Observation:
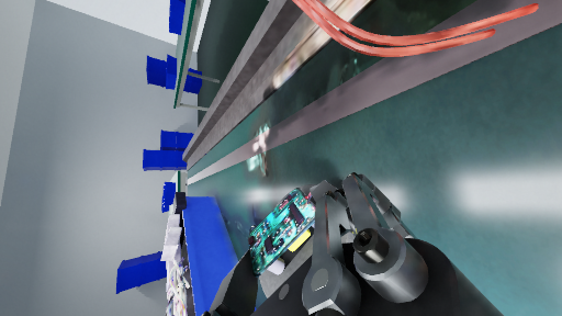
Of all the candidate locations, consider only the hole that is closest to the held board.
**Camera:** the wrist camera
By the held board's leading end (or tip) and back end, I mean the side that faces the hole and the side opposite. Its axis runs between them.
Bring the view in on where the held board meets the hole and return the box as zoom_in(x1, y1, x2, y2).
zoom_in(230, 166, 380, 316)
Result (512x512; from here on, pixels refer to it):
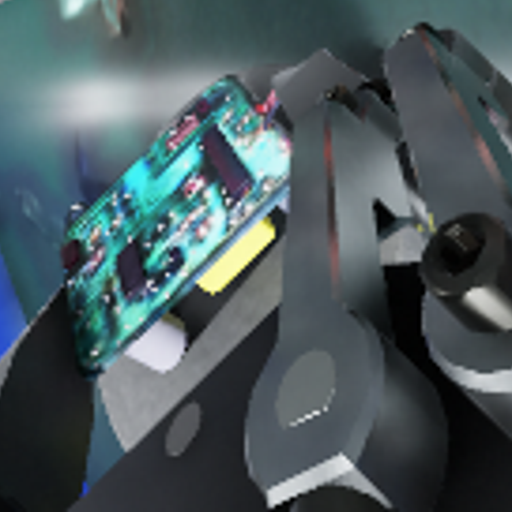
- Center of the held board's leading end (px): [225, 248]
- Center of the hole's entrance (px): [218, 239]
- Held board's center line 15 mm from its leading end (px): [185, 219]
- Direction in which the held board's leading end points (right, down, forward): [0.66, 0.64, 0.39]
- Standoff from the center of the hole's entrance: 7.2 mm
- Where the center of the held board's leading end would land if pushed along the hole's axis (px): [245, 258]
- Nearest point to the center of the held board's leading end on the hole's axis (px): [199, 230]

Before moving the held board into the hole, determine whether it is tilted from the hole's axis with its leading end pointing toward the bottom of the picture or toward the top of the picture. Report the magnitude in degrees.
8 deg down

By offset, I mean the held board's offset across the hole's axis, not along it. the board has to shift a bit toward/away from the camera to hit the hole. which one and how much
away, 11.3 mm

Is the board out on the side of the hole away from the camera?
No
